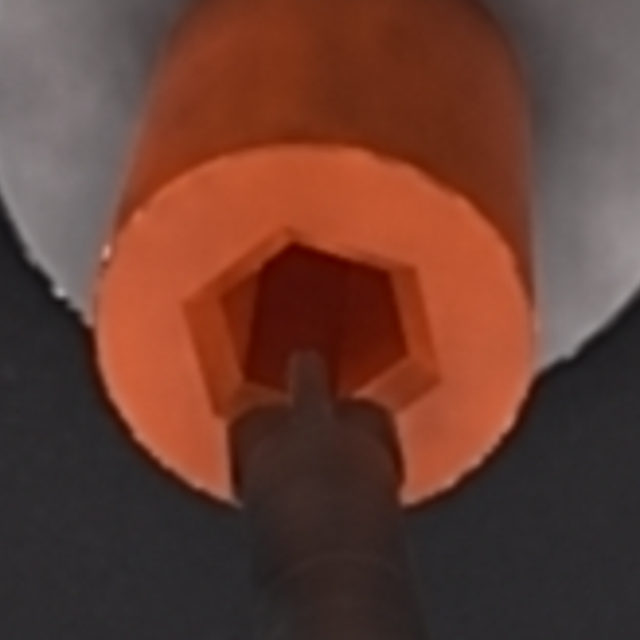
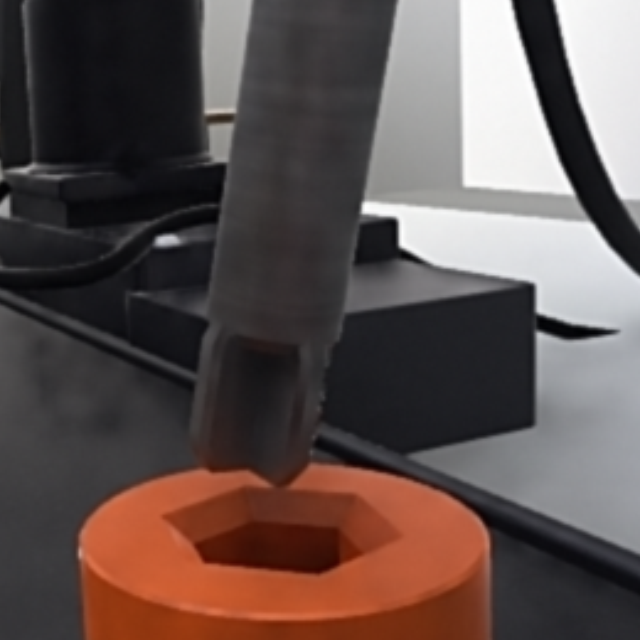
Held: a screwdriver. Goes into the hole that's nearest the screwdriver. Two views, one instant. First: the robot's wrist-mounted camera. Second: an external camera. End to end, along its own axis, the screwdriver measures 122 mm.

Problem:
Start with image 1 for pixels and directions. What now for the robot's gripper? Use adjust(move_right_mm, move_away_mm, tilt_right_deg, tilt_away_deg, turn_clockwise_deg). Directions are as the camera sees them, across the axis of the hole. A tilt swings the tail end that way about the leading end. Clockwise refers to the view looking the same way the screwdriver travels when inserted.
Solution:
adjust(-0.3, -2.1, -6, 9, 0)
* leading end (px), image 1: (308, 413)
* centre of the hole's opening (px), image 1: (312, 343)
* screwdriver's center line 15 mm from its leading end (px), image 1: (325, 528)
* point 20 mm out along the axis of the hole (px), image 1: (291, 533)
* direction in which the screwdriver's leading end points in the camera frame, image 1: [-0.16, -0.28, 0.95]
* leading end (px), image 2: (249, 466)
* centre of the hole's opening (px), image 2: (277, 525)
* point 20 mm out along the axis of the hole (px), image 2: (266, 243)
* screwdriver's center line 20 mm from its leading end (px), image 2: (295, 178)
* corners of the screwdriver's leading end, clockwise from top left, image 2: (205, 438), (309, 460), (298, 497), (185, 472)
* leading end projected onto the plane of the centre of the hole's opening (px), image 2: (252, 532)
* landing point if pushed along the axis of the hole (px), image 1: (313, 371)
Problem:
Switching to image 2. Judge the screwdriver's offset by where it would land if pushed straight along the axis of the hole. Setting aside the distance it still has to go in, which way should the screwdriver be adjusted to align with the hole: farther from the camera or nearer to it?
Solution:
Farther
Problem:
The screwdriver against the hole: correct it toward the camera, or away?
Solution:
away
